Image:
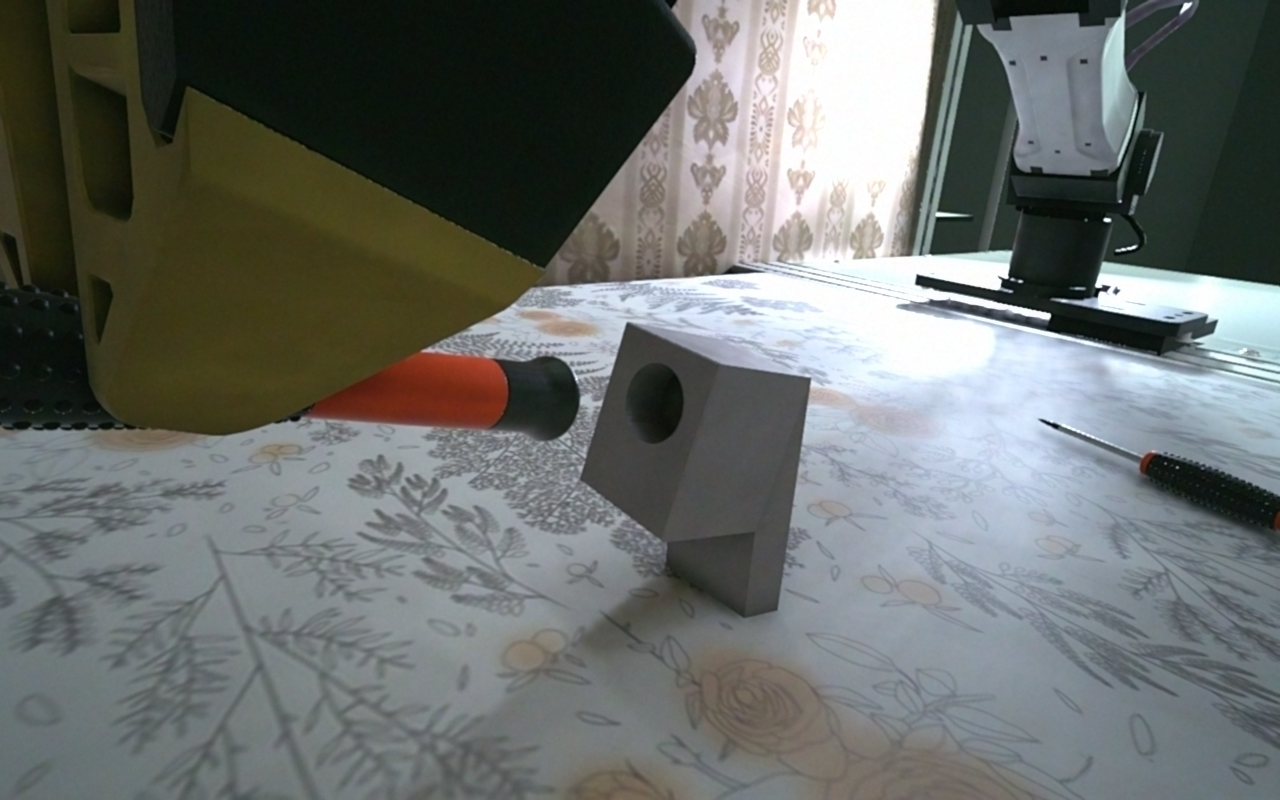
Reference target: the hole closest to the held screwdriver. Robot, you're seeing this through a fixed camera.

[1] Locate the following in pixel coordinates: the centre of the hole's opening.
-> (653, 403)

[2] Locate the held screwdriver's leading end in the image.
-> (551, 399)

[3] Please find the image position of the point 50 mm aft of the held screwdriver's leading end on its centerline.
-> (286, 378)

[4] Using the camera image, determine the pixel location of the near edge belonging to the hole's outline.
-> (683, 405)

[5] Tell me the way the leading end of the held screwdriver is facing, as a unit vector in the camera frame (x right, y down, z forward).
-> [0.57, 0.05, 0.82]

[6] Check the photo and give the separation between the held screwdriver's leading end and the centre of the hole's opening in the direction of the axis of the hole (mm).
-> 26.4 mm

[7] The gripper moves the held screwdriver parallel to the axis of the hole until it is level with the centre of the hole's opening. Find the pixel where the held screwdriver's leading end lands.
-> (651, 406)

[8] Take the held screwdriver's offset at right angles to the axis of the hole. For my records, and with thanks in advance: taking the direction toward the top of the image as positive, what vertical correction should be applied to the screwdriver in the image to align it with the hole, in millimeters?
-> +0.7 mm

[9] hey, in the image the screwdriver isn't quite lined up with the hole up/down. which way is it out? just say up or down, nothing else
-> down

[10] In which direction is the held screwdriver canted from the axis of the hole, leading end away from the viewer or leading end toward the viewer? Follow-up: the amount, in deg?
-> Away, 11.1°

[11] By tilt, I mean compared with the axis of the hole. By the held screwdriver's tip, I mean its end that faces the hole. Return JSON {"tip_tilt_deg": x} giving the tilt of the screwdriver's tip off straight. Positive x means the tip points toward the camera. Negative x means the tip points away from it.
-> {"tip_tilt_deg": -11.1}

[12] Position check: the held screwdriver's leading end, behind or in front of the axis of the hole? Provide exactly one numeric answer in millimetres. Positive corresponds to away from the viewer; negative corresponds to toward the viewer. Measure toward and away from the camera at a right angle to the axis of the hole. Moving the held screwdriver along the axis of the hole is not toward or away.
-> 0.5
